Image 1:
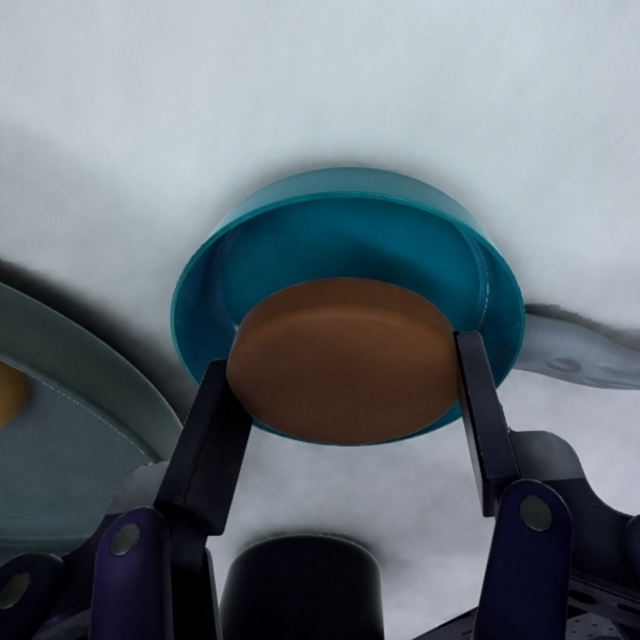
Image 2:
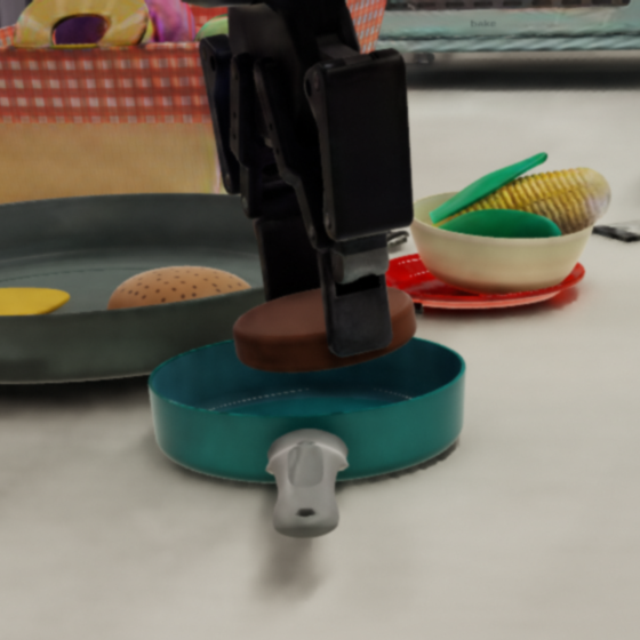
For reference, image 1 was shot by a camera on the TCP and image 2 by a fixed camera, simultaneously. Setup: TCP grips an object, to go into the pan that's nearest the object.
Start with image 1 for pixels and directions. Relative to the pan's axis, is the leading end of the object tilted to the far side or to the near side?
Near side
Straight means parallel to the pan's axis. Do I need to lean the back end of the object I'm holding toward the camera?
Yes.
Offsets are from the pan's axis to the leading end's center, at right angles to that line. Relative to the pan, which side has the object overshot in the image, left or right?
Left
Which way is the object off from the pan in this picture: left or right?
left
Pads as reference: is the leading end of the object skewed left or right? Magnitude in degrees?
Left, 1°
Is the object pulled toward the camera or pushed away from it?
pulled
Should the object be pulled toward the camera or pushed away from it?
pushed
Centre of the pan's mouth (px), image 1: (351, 350)
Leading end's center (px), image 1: (347, 352)
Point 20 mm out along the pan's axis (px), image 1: (349, 402)
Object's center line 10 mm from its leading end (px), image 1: (346, 382)
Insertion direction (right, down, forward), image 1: [-0.02, -0.55, 0.83]
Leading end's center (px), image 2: (326, 345)
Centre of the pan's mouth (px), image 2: (305, 370)
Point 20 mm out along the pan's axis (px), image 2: (303, 316)
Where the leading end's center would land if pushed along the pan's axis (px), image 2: (327, 368)
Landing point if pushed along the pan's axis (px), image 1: (348, 332)
